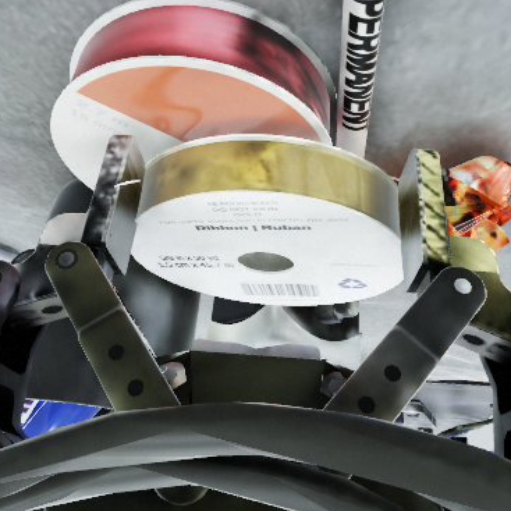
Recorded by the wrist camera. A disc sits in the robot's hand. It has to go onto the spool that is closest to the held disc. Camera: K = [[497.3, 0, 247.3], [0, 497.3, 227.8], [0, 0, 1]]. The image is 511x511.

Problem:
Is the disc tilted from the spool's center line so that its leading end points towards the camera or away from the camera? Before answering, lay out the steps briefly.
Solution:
If it were straight, the disc would be seen about 61° from end-on
It's seen about 62° from end-on
Its tail end leans 62 - 61 = 1° away from the camera, so its leading end points towards the camera
Answer: Towards

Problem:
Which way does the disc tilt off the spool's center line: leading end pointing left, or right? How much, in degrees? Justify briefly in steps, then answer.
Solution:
Leading end at x=267, y=212
20 mm back along its center line: x=263, y=261
If it were straight, that would be at x=263, y=260
The difference has a component of 0.2 px right
At about 2.77 px/mm, that's 0.2 / 2.77 = 0.1 mm
Its tail end leans asin(0.1 / 20) = 0° that way
Answer: 0°

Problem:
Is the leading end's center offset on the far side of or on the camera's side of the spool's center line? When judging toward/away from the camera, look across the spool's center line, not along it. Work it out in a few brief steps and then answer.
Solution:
Leading end at x=267, y=212, spool at x=193, y=166
Gap along the axis ≈ 6.3 mm
Pushed straight on, it lands at x=269, y=198
Its miss has a component of 21.2 px away from the camera
Scale that way ≈ 1.44 px/mm
Offset = 21.2 / 1.44 = 14.7 mm
Answer: Far side

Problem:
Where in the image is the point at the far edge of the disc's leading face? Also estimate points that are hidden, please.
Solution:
x=253, y=260

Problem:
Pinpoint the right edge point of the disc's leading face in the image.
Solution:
x=396, y=230

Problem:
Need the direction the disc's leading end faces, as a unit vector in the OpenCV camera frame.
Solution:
[0.10, -0.90, 0.43]

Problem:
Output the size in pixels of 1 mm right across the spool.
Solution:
2.8

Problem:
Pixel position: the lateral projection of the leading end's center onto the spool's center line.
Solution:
x=191, y=180

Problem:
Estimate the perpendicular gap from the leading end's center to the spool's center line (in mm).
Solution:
32.6 mm
